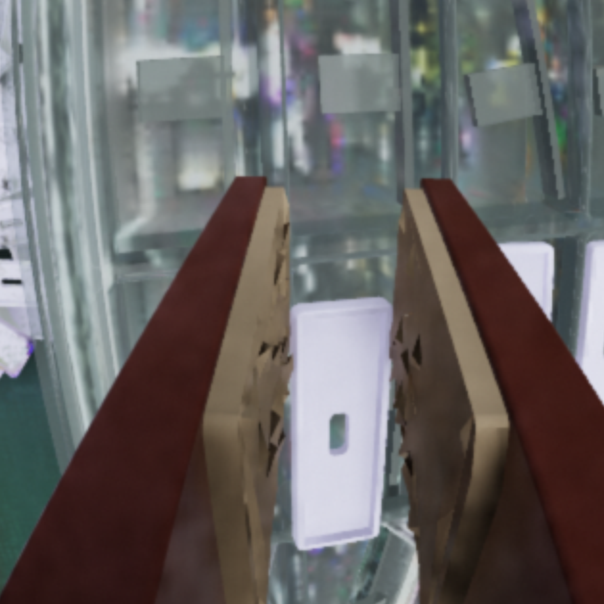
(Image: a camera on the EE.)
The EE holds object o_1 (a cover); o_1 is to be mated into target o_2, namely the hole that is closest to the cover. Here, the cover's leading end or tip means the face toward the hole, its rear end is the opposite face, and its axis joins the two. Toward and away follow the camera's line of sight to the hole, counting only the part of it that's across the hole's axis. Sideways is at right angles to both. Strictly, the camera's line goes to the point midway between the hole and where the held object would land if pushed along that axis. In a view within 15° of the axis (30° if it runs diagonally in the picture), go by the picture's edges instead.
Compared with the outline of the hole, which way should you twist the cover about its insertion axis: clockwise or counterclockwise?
Twist it counterclockwise.
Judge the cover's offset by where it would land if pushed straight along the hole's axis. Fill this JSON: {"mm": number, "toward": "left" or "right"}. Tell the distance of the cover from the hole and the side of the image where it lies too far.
{"mm": 6.3, "toward": "left"}
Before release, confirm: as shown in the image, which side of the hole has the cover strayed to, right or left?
Left
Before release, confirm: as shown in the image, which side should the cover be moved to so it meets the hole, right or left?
Right
